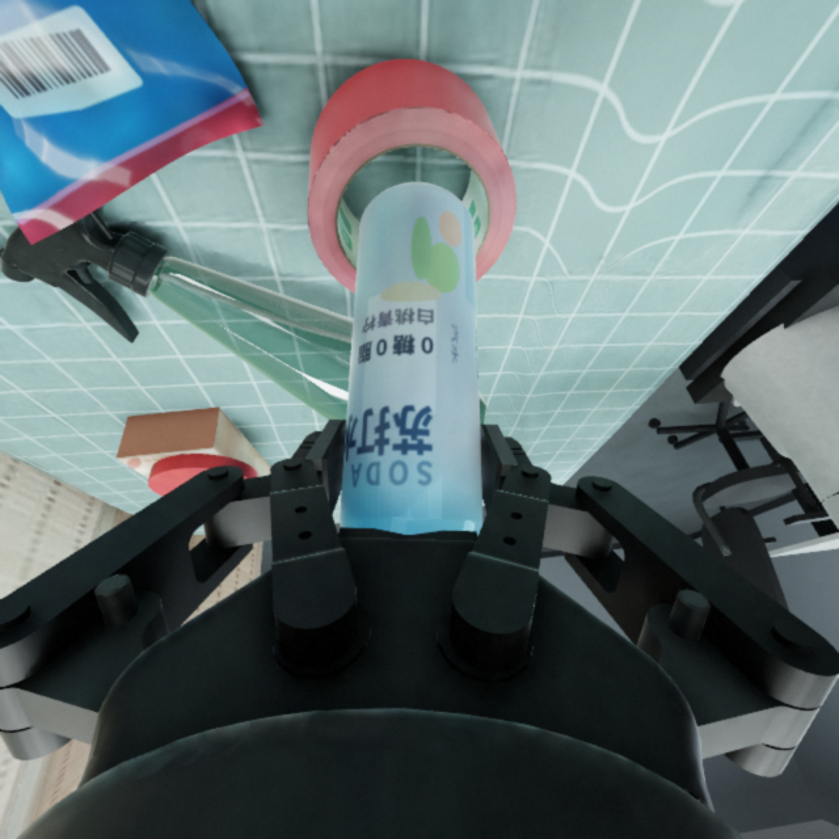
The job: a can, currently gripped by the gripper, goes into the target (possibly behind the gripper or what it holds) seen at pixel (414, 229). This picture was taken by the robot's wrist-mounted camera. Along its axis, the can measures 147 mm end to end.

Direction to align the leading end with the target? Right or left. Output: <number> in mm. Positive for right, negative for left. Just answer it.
-2.3

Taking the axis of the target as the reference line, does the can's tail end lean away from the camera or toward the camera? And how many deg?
away, 13°

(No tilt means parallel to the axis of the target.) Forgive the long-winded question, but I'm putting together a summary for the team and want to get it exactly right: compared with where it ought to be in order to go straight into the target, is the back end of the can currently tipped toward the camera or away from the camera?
Away

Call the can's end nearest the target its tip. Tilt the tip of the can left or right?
Left

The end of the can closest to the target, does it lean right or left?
It leans right.

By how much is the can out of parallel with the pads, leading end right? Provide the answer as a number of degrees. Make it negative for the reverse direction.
-1

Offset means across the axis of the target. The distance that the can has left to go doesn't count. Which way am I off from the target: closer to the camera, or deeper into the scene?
Closer to the camera.

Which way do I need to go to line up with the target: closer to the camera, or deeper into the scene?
Deeper into the scene.

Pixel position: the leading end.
(417,220)

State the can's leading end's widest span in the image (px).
96 px

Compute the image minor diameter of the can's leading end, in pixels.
74 px

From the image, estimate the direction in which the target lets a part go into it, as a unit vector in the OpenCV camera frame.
[-0.11, -0.86, 0.50]

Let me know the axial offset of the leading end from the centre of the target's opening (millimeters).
8.7 mm

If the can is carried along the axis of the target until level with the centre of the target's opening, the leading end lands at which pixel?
(415,209)

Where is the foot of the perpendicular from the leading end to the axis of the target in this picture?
(416,240)
